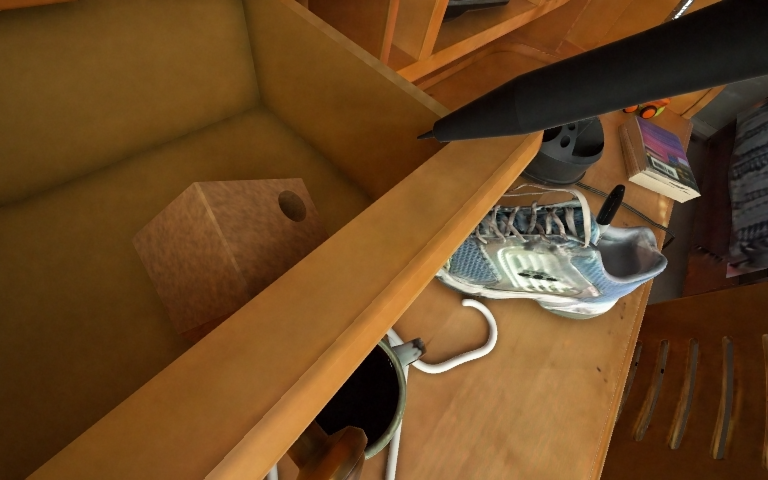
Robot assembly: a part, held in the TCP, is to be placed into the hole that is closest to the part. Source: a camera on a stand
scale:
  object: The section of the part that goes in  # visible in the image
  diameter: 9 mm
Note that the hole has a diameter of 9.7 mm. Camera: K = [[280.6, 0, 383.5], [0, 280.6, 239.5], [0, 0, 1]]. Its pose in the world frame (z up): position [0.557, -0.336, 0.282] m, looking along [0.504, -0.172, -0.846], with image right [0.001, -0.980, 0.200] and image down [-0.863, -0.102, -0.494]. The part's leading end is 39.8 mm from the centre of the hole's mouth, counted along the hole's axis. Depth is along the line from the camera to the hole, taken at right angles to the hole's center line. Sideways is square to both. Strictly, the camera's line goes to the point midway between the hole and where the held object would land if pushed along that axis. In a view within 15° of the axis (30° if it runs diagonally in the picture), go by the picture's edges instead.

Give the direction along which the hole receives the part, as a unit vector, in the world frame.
[-0.08, 0.68, -0.73]
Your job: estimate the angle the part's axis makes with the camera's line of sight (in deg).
58 degrees
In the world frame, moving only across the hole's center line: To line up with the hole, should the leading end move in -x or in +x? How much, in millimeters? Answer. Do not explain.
+x, 3.6 mm
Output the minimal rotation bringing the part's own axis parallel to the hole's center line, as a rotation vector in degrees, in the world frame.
[3, 16, 15]
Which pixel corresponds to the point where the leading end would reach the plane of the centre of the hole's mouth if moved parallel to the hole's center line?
(289, 215)
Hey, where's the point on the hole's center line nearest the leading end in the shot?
(416, 129)
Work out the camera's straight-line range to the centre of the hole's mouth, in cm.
8.3 cm
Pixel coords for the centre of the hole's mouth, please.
(293, 206)
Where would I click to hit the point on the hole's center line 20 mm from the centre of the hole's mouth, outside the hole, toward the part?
(346, 172)
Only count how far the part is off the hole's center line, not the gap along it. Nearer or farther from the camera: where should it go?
farther
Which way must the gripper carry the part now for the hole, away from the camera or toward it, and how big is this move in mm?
Away from the camera, 3.2 mm.
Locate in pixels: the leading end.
(417, 138)
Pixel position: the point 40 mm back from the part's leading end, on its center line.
(711, 41)
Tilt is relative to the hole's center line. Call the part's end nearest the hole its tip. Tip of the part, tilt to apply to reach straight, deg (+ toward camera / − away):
20°
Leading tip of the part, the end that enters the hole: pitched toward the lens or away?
Away
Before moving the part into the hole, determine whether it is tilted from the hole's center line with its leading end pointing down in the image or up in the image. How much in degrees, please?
up, 11 degrees
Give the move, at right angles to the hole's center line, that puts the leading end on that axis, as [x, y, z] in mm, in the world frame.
[3.6, -0.2, -0.6]
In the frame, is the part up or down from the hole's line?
It's down from the line in the frame.
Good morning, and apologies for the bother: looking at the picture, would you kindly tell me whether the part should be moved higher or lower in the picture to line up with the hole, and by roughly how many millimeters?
Higher, by 1.6 mm
